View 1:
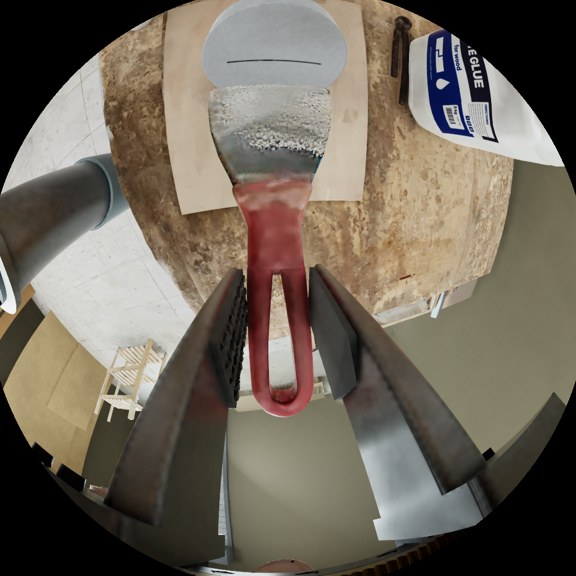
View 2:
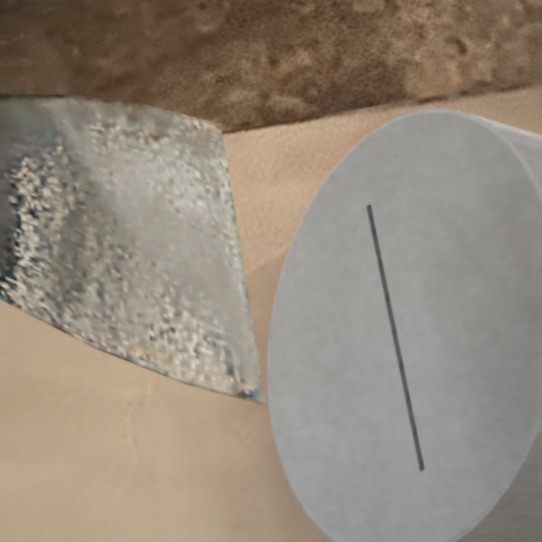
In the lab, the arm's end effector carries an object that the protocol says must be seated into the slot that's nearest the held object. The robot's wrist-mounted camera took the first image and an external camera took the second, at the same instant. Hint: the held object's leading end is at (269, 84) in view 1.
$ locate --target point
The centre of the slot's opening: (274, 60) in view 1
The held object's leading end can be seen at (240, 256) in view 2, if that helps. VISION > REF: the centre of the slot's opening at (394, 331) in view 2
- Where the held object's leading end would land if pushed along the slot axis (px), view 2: (421, 292)
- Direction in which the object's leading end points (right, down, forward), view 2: [0.78, 0.20, 0.59]

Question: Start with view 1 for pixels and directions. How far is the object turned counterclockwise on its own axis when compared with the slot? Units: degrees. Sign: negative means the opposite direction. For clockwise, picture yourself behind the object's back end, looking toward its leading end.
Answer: 1.4

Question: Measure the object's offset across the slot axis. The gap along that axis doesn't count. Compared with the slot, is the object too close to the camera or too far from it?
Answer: Too close

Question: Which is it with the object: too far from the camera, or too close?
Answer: Too close to the camera, 14 mm.
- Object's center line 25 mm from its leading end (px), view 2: (157, 234)

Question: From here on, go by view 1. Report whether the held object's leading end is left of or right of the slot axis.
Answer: Left

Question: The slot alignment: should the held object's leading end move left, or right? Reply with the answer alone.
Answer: Right
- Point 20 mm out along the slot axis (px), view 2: (336, 321)
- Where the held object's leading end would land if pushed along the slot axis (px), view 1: (269, 48)

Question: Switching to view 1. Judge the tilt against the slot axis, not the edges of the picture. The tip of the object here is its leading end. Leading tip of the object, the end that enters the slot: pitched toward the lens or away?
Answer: Away

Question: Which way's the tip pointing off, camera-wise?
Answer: Away from the camera.
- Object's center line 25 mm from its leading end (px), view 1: (270, 104)
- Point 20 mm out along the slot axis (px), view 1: (275, 71)

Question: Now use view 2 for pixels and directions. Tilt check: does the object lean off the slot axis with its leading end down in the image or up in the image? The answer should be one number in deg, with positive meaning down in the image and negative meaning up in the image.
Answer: 2.7

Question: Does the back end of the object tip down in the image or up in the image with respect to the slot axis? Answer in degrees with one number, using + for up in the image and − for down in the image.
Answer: 2.7
